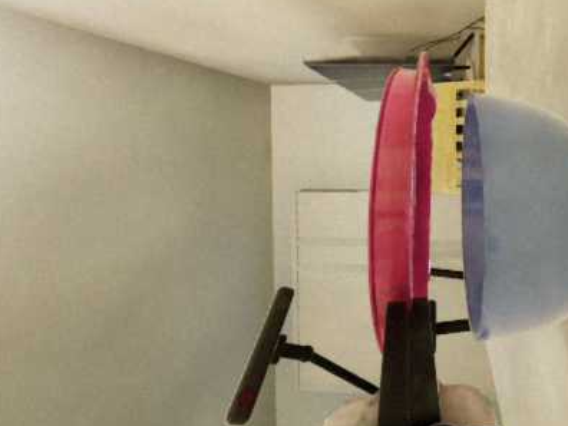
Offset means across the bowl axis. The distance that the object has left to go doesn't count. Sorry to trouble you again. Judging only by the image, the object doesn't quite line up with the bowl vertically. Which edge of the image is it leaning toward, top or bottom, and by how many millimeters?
Top, 3.9 mm
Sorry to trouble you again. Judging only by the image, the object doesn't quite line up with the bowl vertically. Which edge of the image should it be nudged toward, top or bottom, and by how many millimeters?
Bottom, 3.9 mm
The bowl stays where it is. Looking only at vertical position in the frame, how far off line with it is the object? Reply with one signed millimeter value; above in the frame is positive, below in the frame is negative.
+3.9 mm
